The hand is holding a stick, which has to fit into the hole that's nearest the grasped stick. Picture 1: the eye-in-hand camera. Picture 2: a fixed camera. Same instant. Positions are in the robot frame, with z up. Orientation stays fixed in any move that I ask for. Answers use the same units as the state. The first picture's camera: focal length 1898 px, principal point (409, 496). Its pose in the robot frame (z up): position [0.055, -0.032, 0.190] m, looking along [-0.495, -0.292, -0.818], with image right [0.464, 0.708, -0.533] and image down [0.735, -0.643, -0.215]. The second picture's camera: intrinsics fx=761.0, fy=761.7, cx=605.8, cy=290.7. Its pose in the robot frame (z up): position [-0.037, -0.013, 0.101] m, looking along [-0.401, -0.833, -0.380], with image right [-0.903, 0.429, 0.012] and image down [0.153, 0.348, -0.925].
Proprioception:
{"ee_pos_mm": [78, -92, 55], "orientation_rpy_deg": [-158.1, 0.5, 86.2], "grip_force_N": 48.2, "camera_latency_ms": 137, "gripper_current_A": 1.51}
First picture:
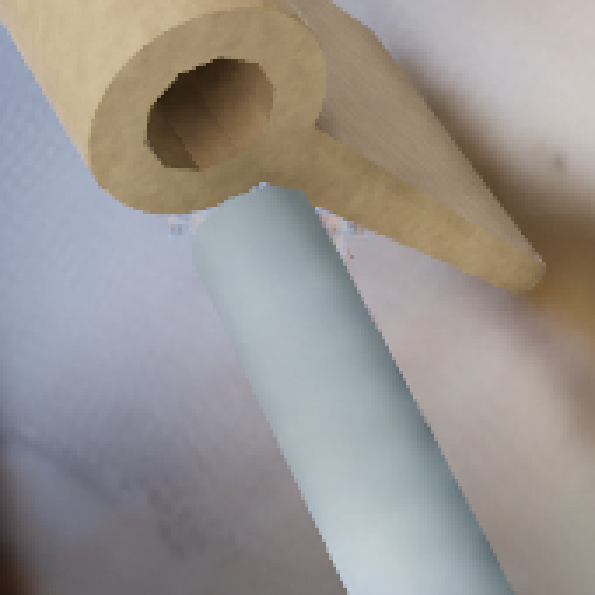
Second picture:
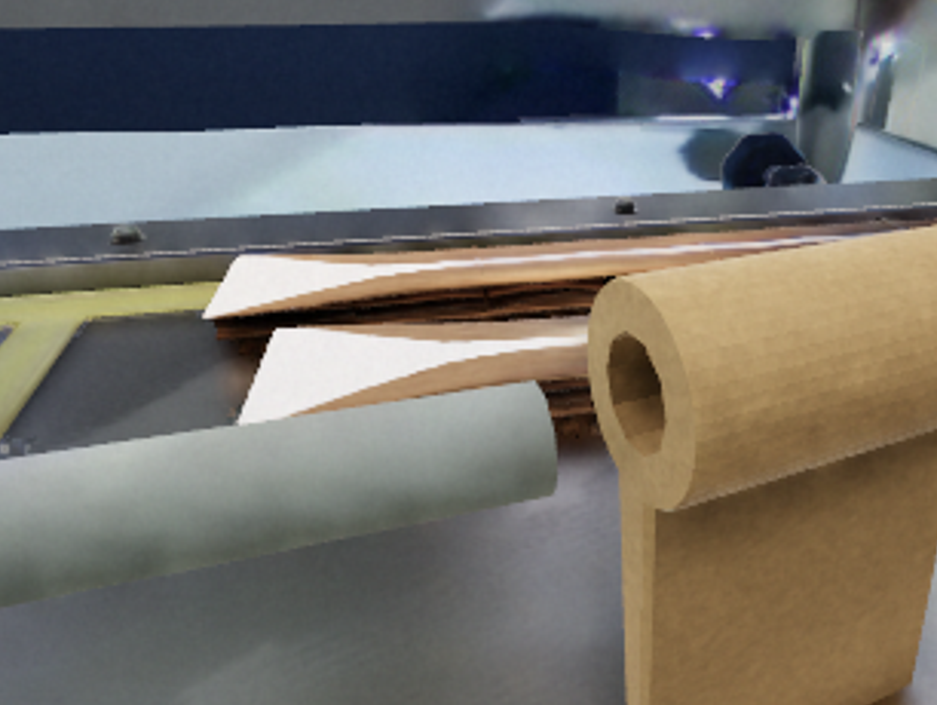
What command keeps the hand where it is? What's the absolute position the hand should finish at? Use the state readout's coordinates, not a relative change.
[78, -92, 55]
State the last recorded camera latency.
137 ms
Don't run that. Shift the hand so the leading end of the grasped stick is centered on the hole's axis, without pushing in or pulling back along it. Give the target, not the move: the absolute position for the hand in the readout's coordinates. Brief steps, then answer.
Now at [78, -92, 55]
Move by [0, 5, 6]
x: 78 + 0 = 78
y: -92 + 5 = -87
z: 55 + 6 = 61
Final answer: [78, -87, 61]
